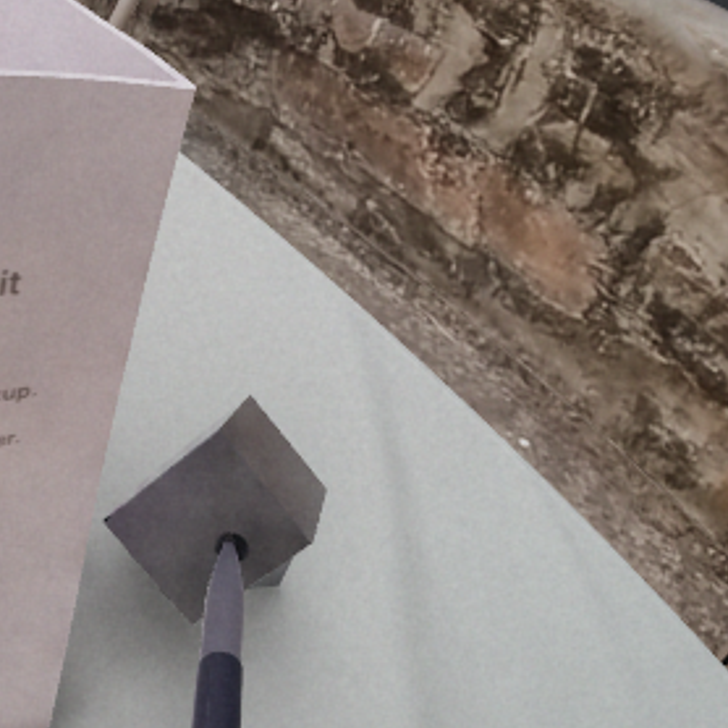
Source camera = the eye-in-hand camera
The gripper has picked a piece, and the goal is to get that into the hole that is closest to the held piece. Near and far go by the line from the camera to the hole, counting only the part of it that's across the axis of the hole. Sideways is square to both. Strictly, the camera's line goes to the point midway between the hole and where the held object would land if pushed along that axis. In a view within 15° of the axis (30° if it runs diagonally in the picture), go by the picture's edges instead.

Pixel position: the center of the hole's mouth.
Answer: [231, 548]
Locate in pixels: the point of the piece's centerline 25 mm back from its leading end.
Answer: [224, 608]
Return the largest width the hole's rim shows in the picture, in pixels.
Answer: 33
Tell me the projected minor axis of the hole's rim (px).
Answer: 29
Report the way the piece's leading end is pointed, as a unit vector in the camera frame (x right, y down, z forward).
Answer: [0.02, -0.53, 0.85]
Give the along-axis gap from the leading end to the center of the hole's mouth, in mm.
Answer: 3
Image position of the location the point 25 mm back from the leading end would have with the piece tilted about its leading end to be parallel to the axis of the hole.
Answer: [205, 578]
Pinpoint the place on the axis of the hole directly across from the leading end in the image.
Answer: [228, 553]
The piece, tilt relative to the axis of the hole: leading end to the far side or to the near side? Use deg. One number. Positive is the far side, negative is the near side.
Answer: -11
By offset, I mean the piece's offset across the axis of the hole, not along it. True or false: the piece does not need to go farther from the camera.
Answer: False
